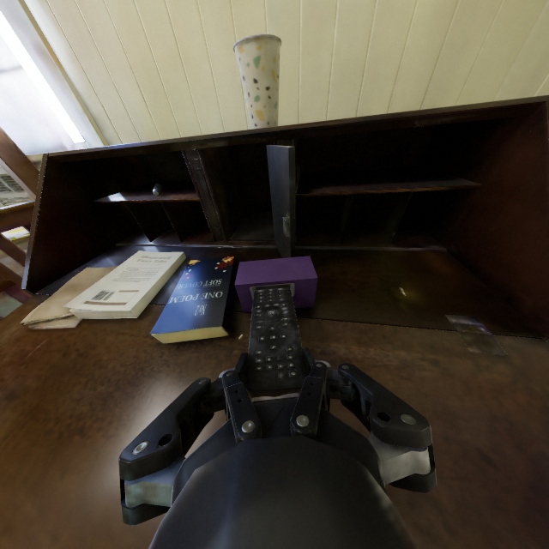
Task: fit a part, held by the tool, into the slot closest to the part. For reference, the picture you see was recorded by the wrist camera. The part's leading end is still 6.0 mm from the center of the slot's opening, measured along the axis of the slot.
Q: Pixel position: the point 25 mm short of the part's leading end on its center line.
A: (273, 305)
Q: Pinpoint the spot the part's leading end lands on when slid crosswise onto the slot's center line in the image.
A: (272, 294)
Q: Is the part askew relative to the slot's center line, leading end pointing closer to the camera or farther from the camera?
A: Farther
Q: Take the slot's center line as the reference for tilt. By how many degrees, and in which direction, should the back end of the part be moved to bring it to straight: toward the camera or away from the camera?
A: 4°, away from the camera
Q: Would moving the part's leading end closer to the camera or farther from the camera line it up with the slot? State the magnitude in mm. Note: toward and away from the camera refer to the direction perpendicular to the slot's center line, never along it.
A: Unclear from this view: somewhere between 5.0 mm closer and 5.0 mm farther. I'd look again from closer, or from another side.
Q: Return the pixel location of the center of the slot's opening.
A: (272, 292)
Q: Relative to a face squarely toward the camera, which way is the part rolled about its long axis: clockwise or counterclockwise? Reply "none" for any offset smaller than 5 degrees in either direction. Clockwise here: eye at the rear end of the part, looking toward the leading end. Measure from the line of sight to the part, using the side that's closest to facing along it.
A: none
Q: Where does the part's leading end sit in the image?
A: (272, 293)
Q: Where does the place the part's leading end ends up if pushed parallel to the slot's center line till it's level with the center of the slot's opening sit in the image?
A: (272, 290)
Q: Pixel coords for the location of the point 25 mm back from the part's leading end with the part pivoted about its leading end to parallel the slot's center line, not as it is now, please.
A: (273, 306)
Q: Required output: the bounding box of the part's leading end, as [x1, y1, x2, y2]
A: [254, 287, 289, 299]
